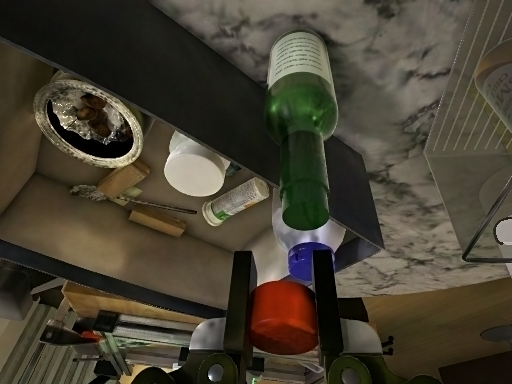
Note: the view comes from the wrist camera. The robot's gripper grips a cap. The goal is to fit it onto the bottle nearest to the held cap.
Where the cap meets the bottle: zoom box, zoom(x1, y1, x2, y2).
zoom(140, 124, 400, 384)
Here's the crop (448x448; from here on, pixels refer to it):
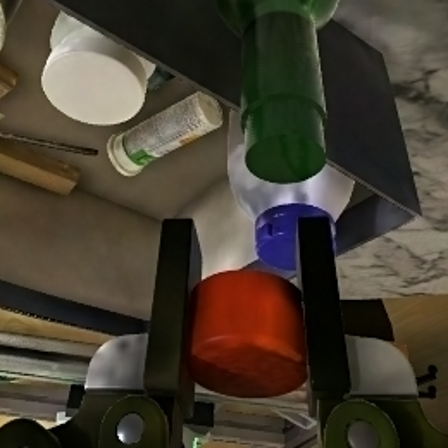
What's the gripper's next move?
Swing the cap's back end 8° farther from the camera, pivoting on its leading end. Move the cap 10.0 mm right and 5.5 mm farther from the camera. Then guide it straight on.
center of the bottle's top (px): (285,160)
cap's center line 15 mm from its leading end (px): (246,371)
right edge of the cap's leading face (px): (306,304)
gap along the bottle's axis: 43.9 mm
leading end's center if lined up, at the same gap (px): (292,314)
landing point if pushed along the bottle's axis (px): (248,148)
